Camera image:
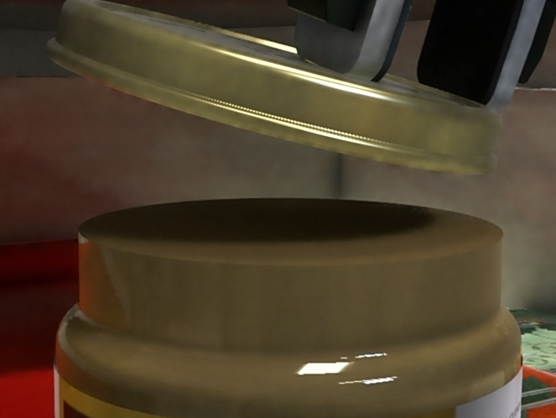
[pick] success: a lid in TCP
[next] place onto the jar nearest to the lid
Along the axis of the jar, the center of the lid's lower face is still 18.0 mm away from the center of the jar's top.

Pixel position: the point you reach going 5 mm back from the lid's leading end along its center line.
(285, 79)

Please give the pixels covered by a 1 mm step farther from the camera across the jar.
1.0

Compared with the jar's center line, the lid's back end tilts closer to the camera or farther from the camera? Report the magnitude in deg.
closer, 3°

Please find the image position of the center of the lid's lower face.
(277, 109)

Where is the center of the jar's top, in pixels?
(295, 224)

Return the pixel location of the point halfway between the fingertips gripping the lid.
(400, 79)

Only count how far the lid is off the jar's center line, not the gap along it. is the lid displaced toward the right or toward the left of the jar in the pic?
toward the left

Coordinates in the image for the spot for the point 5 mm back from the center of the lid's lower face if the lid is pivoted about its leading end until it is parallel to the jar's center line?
(278, 78)

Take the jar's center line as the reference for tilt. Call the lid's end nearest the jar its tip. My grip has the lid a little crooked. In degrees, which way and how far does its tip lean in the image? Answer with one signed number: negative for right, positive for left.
14°

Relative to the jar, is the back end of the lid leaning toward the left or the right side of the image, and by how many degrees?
Toward the right side, 14 degrees

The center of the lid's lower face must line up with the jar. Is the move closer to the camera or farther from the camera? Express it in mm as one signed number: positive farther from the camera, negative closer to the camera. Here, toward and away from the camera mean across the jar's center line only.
-5.7

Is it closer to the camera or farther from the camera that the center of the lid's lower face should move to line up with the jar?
closer

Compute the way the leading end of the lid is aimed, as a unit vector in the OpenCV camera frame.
[-0.26, 0.95, 0.16]
